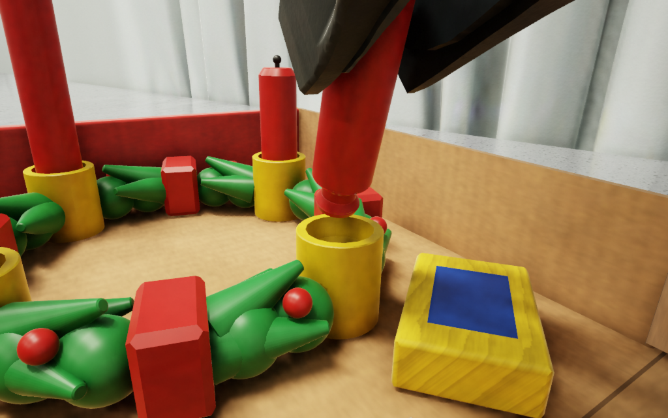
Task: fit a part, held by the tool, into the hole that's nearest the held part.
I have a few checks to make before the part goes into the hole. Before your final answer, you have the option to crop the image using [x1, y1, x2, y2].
[220, 60, 450, 290]
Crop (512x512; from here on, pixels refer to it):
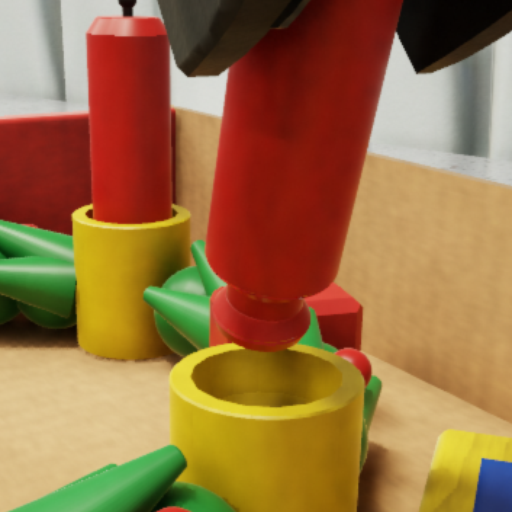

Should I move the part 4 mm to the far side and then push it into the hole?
Not yet. That move goes the wrong way. Tilt the part's tail end 7 degrees left and 18 degrees to the far side, pivoting on its bottom. Move the part 4 mm to the near side. Then guide it straight in.

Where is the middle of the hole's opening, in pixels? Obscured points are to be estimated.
(266, 375)

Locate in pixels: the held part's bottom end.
(259, 324)

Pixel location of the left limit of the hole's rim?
(191, 373)

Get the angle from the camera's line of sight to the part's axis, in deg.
52 degrees

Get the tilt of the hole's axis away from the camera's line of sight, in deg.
67 degrees

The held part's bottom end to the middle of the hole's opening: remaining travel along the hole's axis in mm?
5 mm

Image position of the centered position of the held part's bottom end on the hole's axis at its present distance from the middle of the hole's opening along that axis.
(267, 335)

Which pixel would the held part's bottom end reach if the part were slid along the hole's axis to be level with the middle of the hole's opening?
(258, 363)

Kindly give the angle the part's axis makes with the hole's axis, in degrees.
20 degrees

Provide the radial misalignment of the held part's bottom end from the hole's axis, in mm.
4 mm
